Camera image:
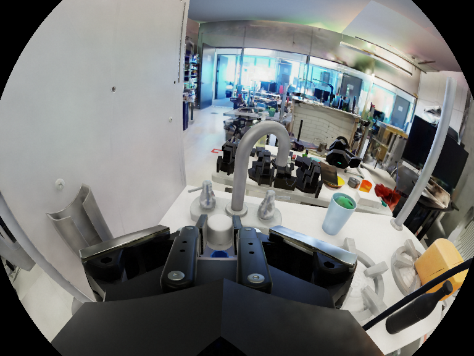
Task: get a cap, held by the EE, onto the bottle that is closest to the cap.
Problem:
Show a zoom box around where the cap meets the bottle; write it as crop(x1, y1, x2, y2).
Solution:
crop(170, 190, 270, 290)
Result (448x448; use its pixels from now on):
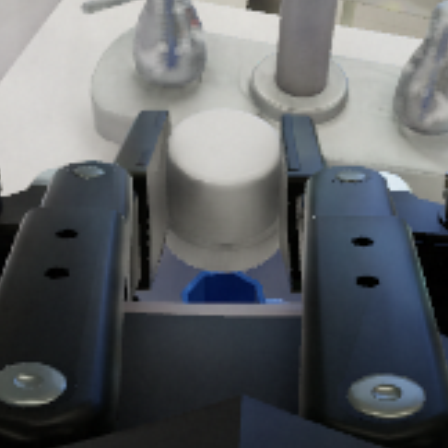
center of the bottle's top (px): (223, 301)
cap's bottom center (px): (223, 224)
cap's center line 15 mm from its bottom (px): (224, 173)
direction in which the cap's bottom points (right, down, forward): [-0.08, 0.88, 0.47]
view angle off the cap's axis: 41°
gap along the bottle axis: 29 mm
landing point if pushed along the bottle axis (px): (222, 298)
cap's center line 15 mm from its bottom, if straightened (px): (224, 176)

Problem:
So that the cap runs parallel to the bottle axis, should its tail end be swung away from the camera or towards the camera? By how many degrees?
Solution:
3° towards

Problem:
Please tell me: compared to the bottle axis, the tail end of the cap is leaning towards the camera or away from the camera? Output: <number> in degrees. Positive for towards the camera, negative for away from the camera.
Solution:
-3
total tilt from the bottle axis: 3°
